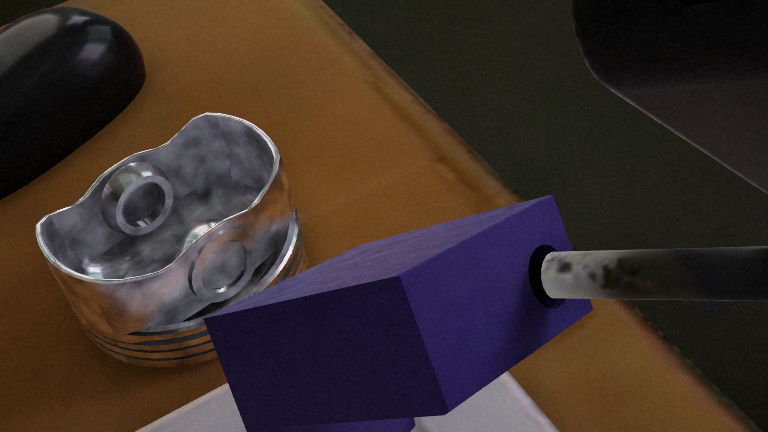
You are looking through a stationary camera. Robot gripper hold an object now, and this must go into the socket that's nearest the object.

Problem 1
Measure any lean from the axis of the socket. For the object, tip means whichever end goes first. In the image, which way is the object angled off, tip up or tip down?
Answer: Tip up
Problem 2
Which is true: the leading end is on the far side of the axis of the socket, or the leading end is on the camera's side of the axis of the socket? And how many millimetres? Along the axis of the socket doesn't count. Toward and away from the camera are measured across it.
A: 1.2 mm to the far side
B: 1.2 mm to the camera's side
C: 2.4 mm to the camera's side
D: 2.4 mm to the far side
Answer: C
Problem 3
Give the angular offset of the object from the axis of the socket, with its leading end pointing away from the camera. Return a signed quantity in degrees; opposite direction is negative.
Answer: -1
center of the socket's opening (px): (549, 276)
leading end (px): (553, 275)
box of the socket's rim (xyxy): [528, 244, 569, 308]
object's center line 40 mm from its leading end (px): (756, 273)
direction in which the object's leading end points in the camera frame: [-0.71, 0.05, 0.70]
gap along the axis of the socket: 2.9 mm
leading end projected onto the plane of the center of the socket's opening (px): (541, 277)
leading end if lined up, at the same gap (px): (561, 274)
